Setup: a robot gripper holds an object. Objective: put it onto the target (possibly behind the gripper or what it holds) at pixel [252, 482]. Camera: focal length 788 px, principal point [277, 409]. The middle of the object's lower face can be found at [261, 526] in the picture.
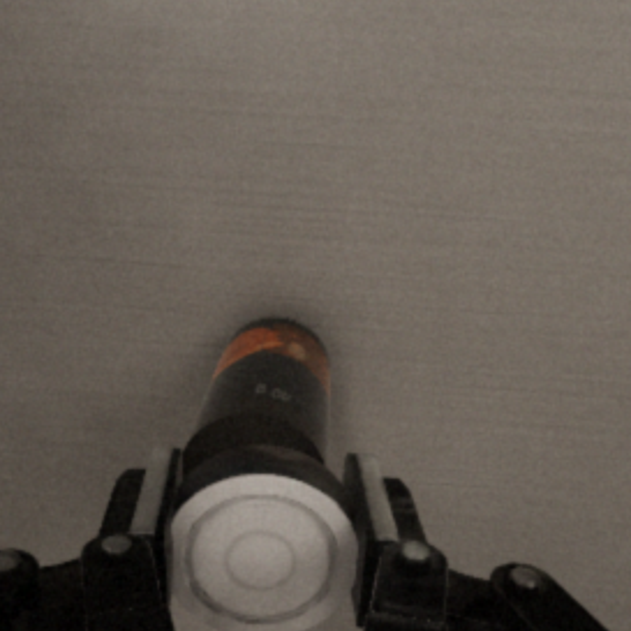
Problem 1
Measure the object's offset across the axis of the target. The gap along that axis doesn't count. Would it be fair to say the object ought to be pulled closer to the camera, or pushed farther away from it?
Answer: pushed
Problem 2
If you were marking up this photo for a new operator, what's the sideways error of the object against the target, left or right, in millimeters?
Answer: Right, 4.2 mm
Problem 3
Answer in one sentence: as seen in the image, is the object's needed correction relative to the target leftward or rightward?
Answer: Its needed correction is leftward.
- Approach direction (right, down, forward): [0.07, -0.40, 0.91]
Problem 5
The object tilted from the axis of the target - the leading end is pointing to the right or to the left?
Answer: Left
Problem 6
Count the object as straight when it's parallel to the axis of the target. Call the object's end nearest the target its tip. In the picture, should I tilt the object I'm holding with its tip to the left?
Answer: No
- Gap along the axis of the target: 36.6 mm
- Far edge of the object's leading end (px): [247, 599]
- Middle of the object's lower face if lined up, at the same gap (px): [235, 562]
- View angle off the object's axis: 34°
